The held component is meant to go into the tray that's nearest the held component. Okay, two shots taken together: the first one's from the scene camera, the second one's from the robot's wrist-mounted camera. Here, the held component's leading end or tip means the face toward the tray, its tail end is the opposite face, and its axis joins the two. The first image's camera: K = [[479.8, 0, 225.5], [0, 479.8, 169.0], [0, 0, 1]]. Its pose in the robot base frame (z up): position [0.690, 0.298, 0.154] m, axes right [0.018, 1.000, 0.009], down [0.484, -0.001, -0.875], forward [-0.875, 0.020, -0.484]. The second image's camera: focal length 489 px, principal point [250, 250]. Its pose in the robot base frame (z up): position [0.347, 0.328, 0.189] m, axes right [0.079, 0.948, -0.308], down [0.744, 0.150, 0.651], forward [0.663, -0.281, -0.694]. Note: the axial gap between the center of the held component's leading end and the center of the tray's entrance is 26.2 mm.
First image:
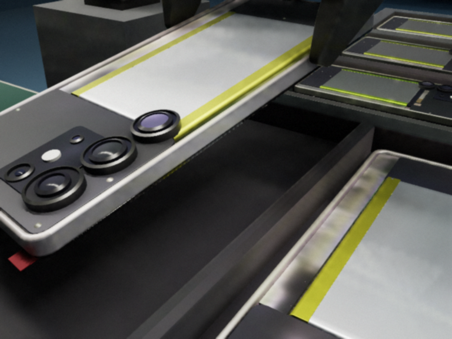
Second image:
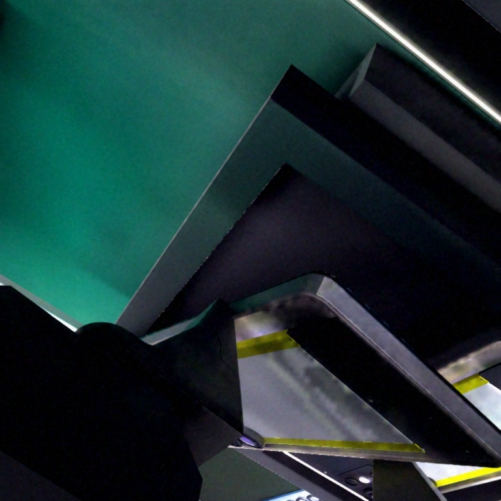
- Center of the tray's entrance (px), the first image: [165, 169]
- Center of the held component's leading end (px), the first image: [175, 92]
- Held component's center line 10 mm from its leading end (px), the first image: [169, 69]
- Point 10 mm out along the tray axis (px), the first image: [164, 146]
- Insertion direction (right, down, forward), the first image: [-0.01, 0.88, 0.48]
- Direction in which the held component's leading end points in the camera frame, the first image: [0.15, 0.79, 0.59]
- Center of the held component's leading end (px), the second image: [250, 382]
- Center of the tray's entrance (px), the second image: [262, 349]
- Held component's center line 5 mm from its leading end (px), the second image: [244, 393]
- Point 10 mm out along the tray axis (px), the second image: [255, 367]
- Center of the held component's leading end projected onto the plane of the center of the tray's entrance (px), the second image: [268, 331]
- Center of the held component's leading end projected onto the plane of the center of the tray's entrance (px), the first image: [177, 153]

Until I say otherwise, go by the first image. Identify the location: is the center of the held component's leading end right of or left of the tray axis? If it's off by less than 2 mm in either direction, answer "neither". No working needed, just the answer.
Right

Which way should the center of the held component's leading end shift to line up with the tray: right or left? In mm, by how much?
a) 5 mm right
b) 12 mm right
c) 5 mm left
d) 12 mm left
c

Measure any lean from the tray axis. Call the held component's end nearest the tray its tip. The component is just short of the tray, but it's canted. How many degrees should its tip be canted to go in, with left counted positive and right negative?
+10°

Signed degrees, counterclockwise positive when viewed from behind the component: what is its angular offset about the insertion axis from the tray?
-10

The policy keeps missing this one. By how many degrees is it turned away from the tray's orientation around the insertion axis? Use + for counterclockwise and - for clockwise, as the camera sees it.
-10°

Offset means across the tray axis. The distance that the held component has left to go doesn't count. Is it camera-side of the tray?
No.

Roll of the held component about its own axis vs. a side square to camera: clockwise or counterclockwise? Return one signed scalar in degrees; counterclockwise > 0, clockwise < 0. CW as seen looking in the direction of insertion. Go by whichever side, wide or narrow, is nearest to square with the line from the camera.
+36

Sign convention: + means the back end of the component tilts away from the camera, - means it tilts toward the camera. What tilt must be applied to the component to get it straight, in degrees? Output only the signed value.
+7

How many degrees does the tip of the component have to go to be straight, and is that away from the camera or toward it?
7°, toward the camera

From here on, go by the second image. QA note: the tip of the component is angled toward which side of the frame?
Right

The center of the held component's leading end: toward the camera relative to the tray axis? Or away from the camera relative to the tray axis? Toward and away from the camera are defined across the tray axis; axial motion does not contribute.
Toward
